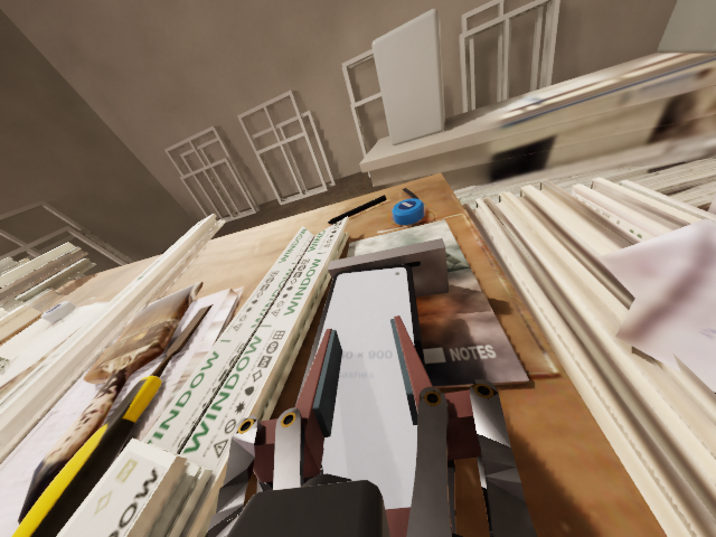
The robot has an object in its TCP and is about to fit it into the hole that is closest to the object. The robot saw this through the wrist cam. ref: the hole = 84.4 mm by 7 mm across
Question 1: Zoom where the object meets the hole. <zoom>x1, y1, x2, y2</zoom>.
<zoom>140, 147, 530, 537</zoom>
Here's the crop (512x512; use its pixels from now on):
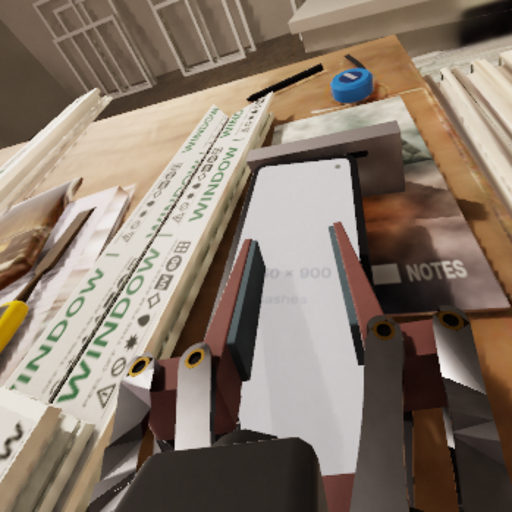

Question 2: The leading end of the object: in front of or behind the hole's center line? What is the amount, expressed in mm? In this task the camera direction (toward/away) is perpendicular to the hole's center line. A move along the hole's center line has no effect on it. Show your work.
Leading end at [303, 160], hole at [317, 162]
Gap along the axis ≈ 5.7 mm
Pushed straight in, it lands at [304, 156]
Its miss has a component of 5.5 px toward the viewer
Scale that way ≈ 0.88 px/mm
Offset = 5.5 / 0.88 = 6.2 mm
Final answer: In front, 6.2 mm

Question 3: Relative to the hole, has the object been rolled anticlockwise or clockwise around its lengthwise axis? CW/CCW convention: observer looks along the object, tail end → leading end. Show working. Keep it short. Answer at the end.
Across its leading end, its midline runs from [263, 165] to [347, 155]
Matched to the hole, that would run from [264, 167] to [346, 152]
So it's rolled about 5° clockwise
Final answer: Clockwise

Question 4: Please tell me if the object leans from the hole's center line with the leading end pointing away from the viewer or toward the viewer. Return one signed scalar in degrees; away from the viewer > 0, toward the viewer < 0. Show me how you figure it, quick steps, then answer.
Leading end at [303, 160]
50 mm back along its center line: [299, 206]
If it were straight, that would be at [300, 208]
The difference has a component of 1.8 px toward the viewer
At about 0.92 px/mm, that's 1.8 / 0.92 = 2.0 mm
Its tail end leans asin(2.0 / 50) = 2° that way, so its leading end points away from the viewer
Final answer: 2

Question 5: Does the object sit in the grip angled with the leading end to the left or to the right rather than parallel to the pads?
Right

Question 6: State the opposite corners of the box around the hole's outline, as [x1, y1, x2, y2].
[270, 149, 369, 173]

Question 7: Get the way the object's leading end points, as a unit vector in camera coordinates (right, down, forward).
[0.11, -0.63, 0.77]
